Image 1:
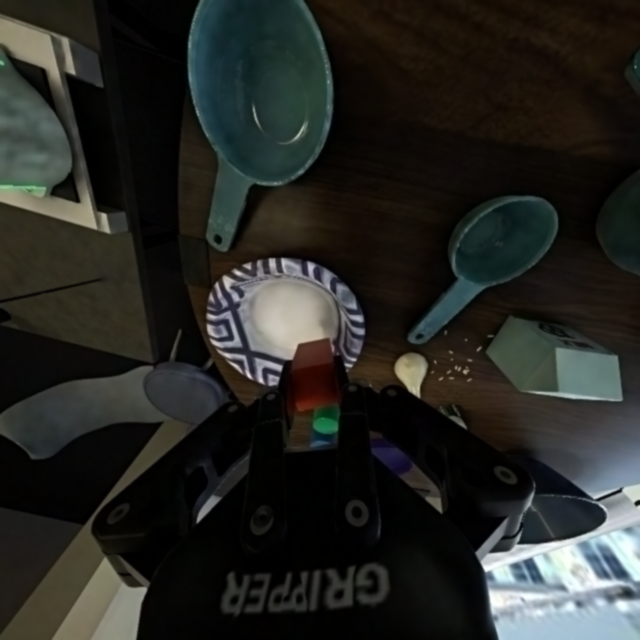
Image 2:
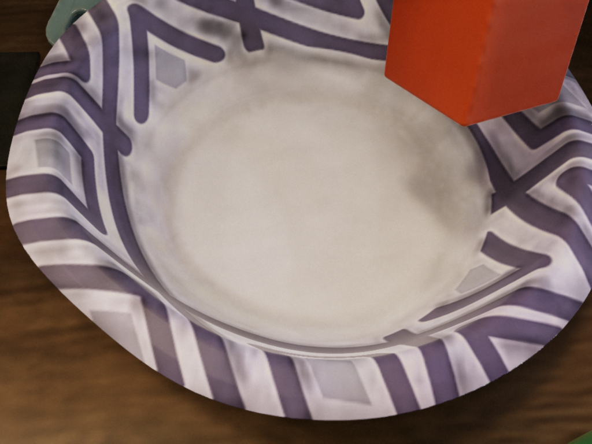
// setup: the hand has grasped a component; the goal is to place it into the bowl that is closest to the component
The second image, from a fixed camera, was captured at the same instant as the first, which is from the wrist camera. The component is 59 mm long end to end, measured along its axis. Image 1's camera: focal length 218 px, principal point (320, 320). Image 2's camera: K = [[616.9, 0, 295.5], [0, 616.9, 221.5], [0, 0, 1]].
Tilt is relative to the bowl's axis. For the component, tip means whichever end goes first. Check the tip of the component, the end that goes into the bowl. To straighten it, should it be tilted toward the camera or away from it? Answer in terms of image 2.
Away from it

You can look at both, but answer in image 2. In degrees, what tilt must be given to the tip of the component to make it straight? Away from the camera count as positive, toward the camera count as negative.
+19°

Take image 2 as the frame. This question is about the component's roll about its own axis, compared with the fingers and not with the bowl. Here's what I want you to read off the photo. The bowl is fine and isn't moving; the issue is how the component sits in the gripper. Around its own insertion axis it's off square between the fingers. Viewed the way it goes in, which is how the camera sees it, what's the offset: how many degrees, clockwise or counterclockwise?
7 degrees counterclockwise

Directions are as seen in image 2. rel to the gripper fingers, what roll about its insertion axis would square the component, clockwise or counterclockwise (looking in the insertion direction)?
clockwise

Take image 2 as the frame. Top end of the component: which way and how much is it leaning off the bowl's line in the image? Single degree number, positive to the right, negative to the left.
-7°
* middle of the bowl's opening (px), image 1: (284, 336)
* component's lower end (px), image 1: (317, 355)
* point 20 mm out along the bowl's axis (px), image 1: (279, 349)
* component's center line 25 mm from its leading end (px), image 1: (316, 366)
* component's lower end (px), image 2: (468, 89)
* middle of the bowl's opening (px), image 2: (320, 115)
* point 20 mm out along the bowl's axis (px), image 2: (329, 55)
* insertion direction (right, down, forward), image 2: [-0.06, 0.54, 0.84]
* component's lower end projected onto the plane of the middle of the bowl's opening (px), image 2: (453, 125)
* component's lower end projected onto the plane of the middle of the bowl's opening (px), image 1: (318, 347)
